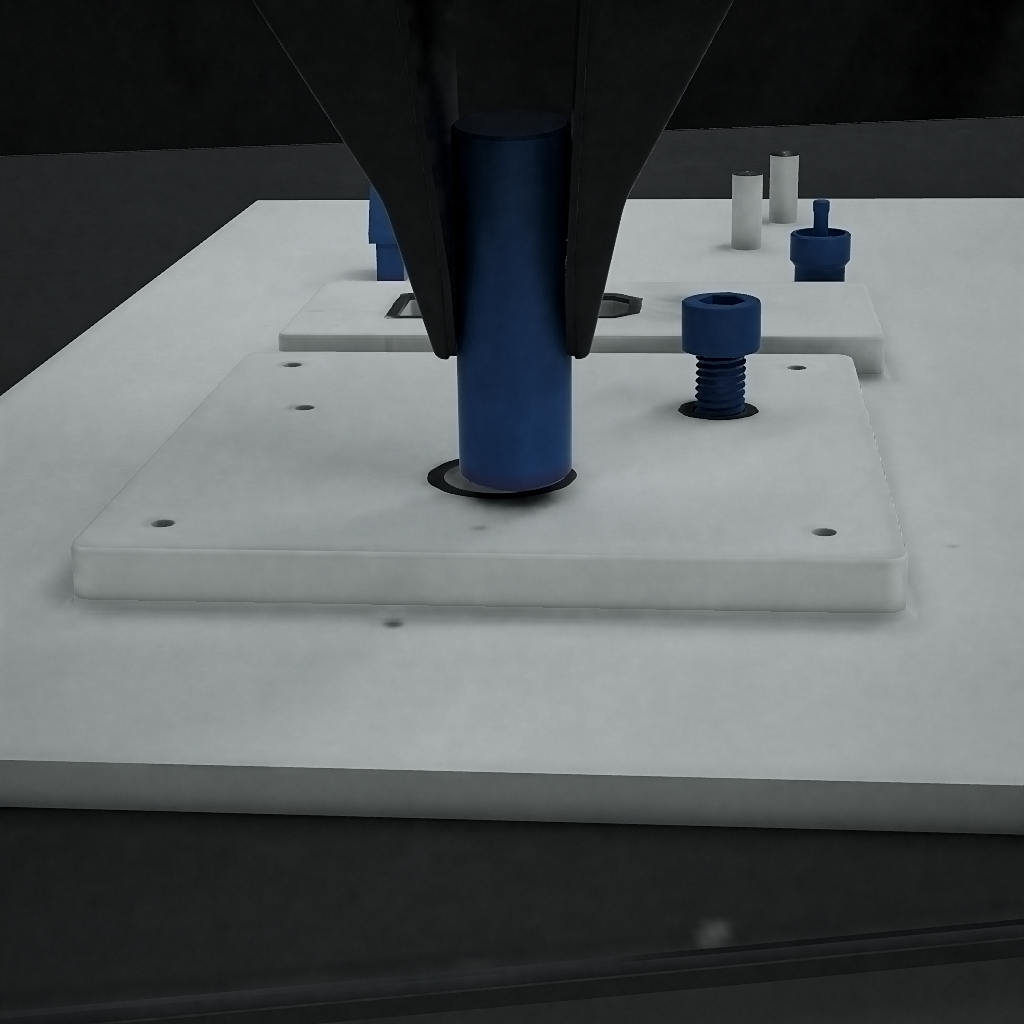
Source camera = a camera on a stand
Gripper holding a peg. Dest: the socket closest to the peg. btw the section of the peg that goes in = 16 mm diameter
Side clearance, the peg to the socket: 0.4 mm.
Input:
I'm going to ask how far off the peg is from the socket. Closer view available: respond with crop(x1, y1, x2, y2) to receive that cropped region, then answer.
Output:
crop(190, 0, 820, 630)
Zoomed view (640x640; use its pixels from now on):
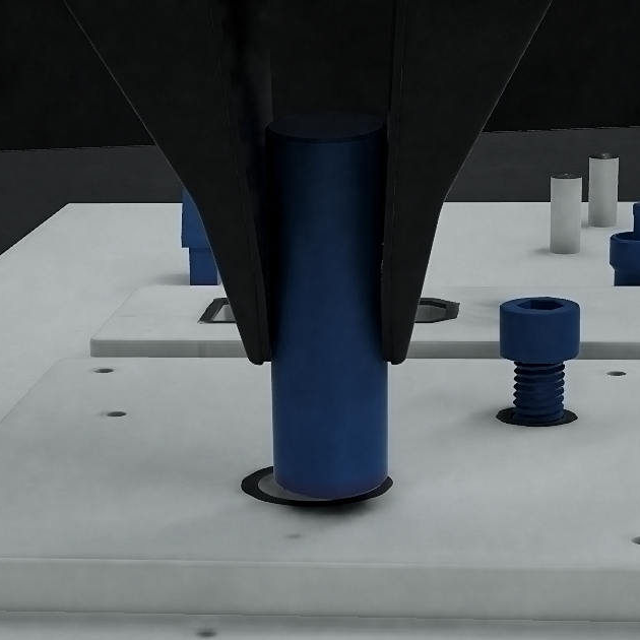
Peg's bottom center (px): (331, 477)
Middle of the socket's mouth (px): (317, 483)
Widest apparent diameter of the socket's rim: 118 px
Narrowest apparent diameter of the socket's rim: 35 px
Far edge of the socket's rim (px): (316, 466)
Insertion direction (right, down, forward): [0.02, 0.95, 0.31]
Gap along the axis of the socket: 3.7 mm
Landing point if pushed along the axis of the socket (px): (331, 502)
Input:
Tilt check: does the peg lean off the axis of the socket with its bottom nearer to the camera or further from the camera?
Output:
Further
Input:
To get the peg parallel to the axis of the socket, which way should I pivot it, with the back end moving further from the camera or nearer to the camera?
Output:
Further
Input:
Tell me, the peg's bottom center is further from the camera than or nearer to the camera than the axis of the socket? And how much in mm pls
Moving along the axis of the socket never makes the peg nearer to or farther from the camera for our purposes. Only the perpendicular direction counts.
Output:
Nearer, 9.3 mm
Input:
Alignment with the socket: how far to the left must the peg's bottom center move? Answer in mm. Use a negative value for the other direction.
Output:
2.0
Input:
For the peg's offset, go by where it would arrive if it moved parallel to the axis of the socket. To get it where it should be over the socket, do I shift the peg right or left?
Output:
left
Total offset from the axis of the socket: 9.6 mm
